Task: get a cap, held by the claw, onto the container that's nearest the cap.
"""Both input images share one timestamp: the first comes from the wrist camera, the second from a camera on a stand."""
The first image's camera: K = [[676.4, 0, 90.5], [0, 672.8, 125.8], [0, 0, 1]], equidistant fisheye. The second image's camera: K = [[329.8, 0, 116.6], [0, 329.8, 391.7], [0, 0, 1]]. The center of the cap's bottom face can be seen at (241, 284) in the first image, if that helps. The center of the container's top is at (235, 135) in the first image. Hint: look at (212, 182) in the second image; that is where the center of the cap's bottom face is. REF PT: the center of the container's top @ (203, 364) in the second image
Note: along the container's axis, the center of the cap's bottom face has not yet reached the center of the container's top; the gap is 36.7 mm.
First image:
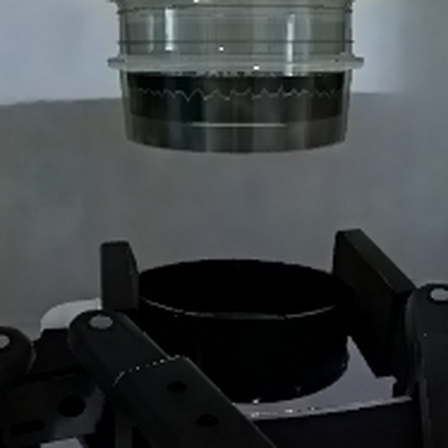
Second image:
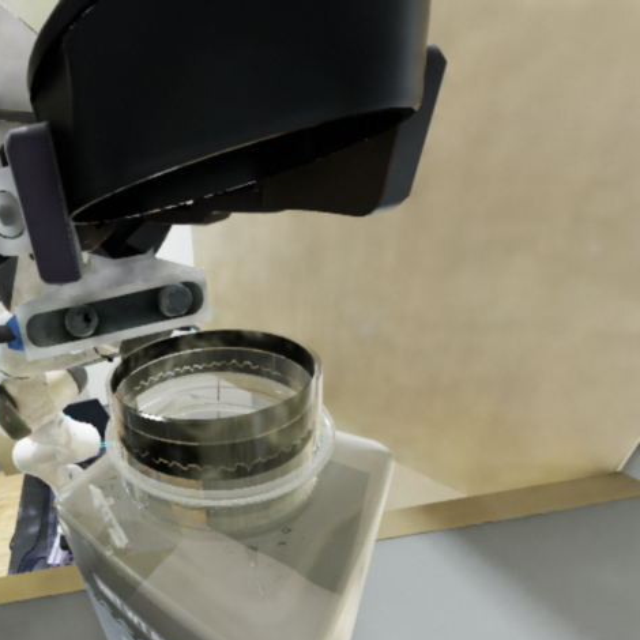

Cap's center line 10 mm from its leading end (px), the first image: (238, 323)
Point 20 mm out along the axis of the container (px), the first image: (234, 222)
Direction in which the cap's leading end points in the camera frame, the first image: [0.00, -1.00, -0.04]
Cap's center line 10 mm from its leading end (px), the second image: (204, 114)
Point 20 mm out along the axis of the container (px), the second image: (196, 279)
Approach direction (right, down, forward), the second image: [0.20, 0.86, 0.47]
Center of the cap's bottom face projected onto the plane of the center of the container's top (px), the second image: (222, 368)
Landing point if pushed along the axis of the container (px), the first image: (244, 132)
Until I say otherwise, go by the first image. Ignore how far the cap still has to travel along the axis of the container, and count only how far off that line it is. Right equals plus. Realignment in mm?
-2.1 mm
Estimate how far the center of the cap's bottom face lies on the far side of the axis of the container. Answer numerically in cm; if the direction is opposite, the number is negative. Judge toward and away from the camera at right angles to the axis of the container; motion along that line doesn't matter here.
0.45
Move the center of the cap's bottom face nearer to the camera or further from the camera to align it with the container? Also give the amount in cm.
Nearer, 0.45 cm
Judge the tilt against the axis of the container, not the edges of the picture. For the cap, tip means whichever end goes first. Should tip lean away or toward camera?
toward
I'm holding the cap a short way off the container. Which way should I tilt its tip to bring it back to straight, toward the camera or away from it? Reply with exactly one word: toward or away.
toward
